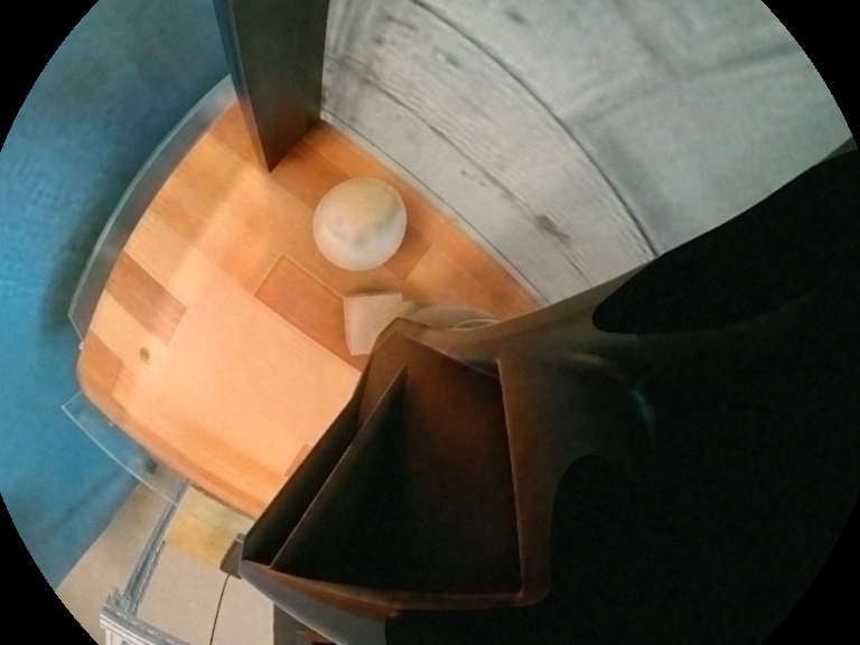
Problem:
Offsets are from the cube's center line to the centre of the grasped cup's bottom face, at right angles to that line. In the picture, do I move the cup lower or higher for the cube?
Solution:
Move it higher in the picture.

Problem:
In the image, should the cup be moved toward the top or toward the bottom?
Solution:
Top

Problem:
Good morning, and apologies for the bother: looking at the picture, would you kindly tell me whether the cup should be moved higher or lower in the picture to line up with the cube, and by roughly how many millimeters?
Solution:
Higher, by 7.5 mm

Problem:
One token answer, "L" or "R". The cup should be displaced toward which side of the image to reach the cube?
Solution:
L

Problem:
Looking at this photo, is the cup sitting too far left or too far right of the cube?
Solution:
It's sitting too far right.

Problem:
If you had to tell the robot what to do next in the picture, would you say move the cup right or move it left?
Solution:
I'd say move it left.
